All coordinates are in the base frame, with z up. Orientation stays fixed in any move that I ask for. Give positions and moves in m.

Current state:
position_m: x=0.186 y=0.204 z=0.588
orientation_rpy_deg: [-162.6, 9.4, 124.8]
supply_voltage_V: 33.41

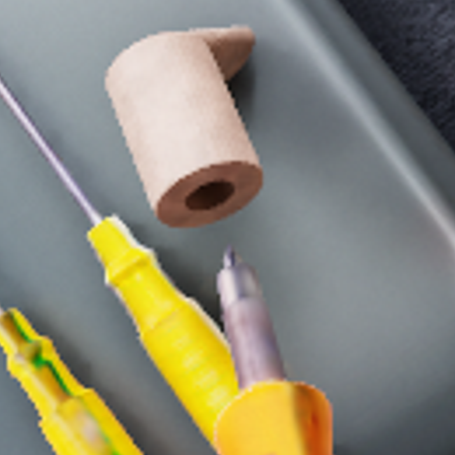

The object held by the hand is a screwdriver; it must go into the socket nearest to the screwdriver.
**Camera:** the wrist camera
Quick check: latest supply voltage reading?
33.41 V
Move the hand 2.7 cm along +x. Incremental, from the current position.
x=0.027 y=0.000 z=0.000
